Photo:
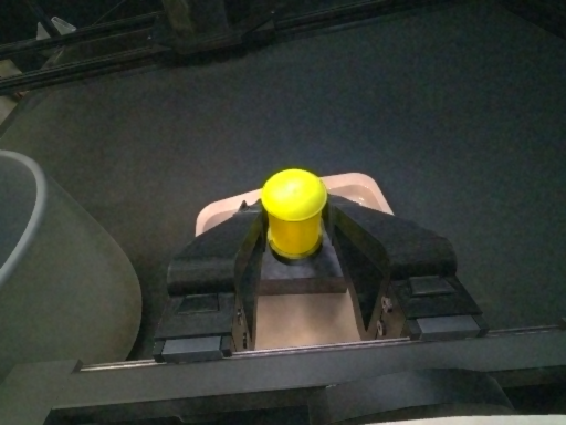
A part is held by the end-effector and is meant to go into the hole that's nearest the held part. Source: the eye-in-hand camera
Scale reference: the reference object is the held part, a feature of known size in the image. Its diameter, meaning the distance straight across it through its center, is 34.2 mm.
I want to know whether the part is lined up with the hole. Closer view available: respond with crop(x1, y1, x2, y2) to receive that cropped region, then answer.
crop(200, 160, 360, 320)
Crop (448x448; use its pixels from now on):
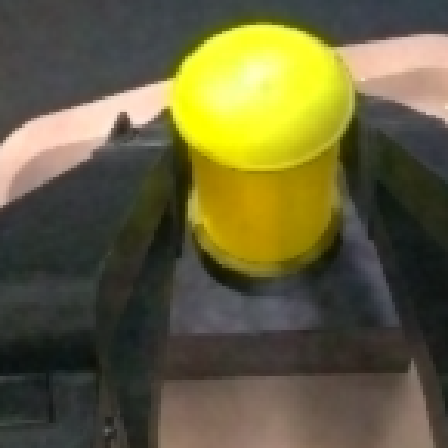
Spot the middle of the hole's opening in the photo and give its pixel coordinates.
(267, 225)
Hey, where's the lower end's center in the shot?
(265, 207)
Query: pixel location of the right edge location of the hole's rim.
(343, 211)
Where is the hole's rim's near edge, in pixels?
(279, 295)
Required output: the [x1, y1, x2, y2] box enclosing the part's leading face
[189, 144, 341, 277]
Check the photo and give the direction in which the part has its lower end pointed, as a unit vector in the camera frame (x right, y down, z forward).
[0.05, 0.57, 0.82]
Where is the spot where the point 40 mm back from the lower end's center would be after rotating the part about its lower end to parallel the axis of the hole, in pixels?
(245, 93)
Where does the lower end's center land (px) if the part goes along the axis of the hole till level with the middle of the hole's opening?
(267, 217)
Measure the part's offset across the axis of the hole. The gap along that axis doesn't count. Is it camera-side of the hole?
No.
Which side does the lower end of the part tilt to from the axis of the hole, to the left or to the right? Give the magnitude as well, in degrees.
left, 4°
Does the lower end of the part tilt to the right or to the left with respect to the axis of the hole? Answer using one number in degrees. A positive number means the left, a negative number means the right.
4
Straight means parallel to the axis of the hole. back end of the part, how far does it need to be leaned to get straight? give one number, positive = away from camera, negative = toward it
+2°
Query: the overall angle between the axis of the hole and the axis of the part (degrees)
5°
